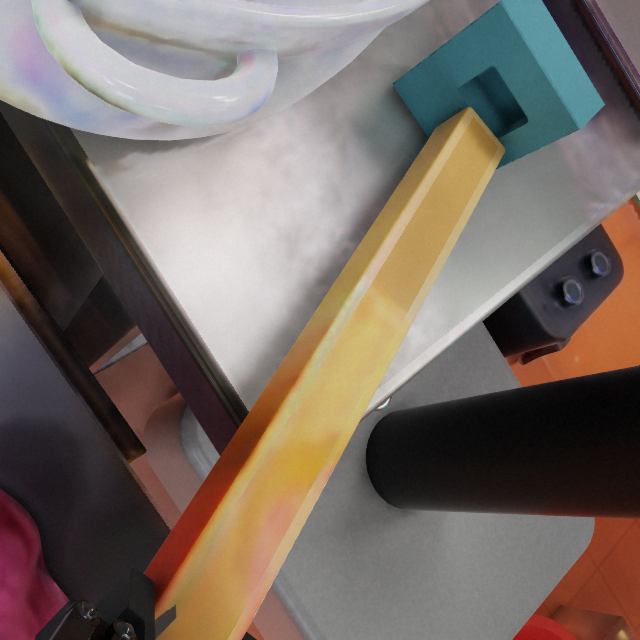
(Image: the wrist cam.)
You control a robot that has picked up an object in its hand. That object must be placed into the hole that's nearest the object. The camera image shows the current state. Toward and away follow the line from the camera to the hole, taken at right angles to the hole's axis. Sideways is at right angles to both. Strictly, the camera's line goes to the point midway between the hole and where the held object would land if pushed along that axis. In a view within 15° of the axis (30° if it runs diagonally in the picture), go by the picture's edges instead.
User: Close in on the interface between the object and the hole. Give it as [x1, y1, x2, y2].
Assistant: [300, 0, 560, 260]
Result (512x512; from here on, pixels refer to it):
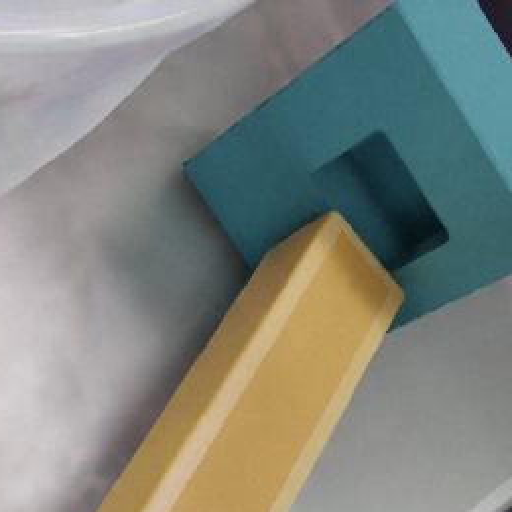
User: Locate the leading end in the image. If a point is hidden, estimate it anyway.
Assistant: (337, 270)
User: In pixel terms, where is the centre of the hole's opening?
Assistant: (379, 206)
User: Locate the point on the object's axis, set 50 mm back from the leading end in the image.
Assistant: (253, 411)
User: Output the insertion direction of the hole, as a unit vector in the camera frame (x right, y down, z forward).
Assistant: [0.64, -0.60, 0.48]
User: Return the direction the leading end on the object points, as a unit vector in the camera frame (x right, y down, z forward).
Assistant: [0.45, -0.70, 0.55]
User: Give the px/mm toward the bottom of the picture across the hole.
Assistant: 4.8
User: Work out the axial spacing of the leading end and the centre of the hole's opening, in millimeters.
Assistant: 3.2 mm
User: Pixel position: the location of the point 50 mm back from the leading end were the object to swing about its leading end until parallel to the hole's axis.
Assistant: (204, 388)
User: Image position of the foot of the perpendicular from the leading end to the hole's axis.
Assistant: (371, 213)
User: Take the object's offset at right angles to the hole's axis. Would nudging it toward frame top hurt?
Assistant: No
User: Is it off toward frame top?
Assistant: No
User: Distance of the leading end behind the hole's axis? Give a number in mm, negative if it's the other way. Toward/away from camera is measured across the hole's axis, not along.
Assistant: 16.9
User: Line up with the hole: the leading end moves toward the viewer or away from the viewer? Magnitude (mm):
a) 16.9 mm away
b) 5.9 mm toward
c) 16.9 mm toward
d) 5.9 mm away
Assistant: c
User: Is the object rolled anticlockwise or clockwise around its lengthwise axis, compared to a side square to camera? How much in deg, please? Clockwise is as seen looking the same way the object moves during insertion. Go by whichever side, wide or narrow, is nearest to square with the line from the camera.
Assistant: Clockwise, 24°
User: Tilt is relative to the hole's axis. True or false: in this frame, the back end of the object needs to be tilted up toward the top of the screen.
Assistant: True
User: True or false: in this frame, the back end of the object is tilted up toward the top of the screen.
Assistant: False
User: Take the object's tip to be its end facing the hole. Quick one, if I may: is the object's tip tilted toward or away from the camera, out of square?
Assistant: Away
